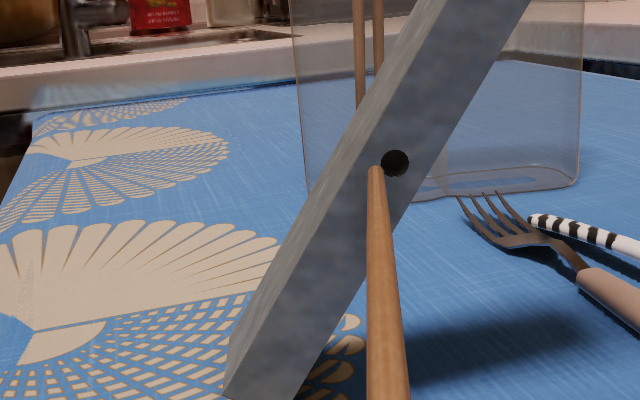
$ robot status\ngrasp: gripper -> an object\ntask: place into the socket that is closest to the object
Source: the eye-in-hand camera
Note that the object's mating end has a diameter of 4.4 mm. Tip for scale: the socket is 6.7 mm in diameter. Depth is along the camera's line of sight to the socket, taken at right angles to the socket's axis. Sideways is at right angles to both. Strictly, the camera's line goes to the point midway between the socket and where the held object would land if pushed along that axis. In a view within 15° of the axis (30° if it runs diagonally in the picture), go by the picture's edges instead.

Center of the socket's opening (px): (394, 163)
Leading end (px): (375, 171)
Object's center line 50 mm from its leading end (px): (381, 281)
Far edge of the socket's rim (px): (401, 175)
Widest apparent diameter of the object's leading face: 16 px
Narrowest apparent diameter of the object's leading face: 15 px
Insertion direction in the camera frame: [-0.06, -0.29, 0.96]
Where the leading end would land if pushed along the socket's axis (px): (373, 166)
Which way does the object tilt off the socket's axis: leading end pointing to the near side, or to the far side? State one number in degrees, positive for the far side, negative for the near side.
-3
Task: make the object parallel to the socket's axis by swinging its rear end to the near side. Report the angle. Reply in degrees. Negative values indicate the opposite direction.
+3
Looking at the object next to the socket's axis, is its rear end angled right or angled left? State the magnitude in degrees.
Left, 9 degrees
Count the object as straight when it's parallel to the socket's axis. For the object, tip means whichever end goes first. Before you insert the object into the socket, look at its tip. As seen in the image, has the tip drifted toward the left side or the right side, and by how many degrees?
The right side, 9 degrees
